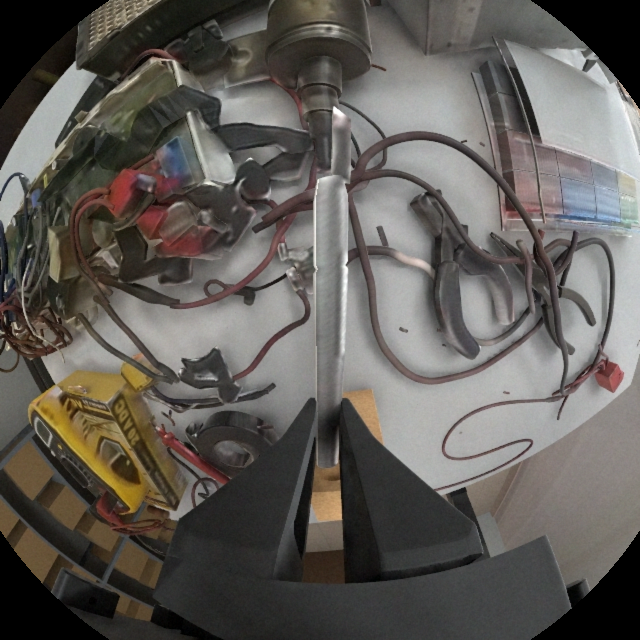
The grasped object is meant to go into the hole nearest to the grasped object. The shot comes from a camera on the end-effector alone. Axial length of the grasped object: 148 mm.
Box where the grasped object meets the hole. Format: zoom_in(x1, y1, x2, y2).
zoom_in(270, 410, 370, 510)
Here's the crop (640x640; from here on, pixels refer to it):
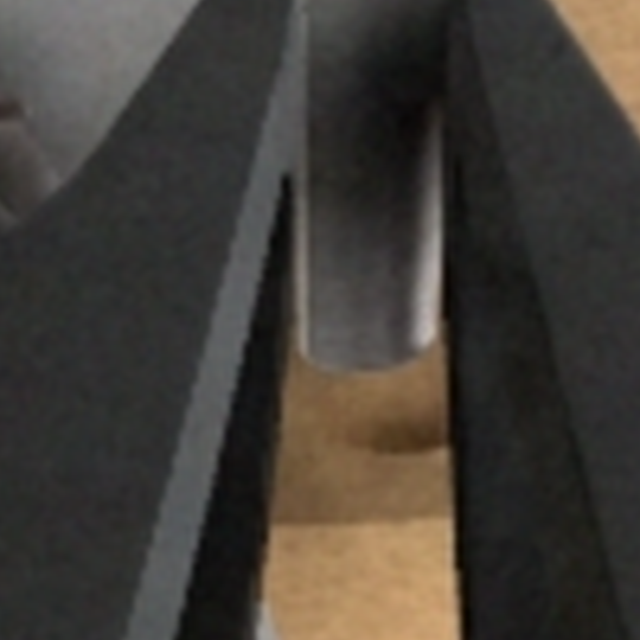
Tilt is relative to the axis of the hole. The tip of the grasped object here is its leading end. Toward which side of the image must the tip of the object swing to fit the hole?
Right
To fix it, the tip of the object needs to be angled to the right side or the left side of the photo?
It needs to be angled to the right side.
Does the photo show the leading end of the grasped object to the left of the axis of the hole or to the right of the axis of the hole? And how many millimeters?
2.8 mm left
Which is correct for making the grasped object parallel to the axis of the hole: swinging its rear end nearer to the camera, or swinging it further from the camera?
Further
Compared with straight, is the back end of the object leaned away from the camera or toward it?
Toward the camera
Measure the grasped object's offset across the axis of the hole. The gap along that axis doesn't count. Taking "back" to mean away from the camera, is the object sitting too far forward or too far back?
too far back
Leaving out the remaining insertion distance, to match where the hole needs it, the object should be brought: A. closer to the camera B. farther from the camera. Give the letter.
A
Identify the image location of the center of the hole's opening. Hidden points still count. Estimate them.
(408, 405)
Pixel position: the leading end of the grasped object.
(361, 355)
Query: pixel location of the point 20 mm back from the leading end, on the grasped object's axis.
(365, 208)
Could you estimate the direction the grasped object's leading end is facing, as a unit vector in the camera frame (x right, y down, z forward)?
[0.00, 0.90, 0.43]
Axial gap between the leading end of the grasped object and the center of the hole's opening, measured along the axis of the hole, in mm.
6.5 mm
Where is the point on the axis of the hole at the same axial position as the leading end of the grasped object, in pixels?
(398, 359)
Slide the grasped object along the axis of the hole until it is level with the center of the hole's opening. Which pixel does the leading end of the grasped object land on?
(371, 402)
